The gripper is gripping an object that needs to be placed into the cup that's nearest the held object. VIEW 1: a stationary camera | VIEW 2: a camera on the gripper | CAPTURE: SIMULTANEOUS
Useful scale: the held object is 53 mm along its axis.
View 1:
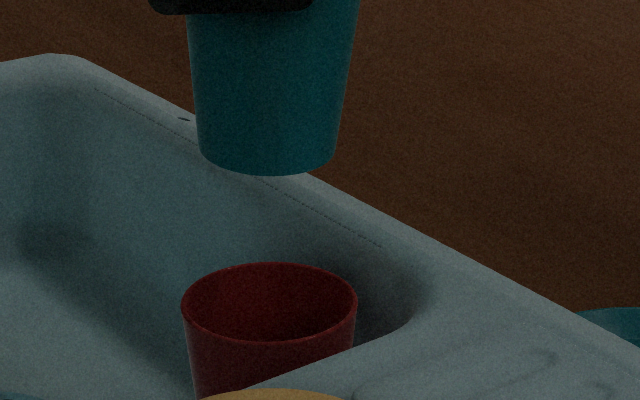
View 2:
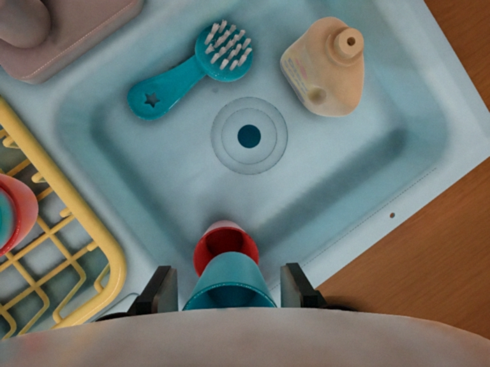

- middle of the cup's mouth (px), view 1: (269, 300)
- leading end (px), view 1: (267, 146)
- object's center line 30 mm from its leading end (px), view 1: (271, 21)
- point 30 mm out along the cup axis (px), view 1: (266, 183)
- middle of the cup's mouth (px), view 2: (226, 259)
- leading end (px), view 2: (232, 279)
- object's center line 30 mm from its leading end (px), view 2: (231, 305)
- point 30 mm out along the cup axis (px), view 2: (227, 274)
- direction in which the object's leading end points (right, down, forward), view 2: [-0.02, -0.13, 0.99]
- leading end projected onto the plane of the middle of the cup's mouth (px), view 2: (229, 259)
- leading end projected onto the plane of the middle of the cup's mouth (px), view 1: (270, 296)
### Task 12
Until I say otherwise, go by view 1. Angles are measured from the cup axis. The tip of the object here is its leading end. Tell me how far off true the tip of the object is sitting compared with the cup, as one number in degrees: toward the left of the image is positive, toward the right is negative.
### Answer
3°
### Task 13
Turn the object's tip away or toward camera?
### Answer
toward
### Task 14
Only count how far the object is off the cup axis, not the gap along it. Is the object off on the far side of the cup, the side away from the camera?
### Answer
Yes
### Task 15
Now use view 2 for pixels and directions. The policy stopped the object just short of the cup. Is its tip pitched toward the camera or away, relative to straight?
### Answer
Its tip is pitched toward the camera.
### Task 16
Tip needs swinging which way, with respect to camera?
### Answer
Away from the camera.
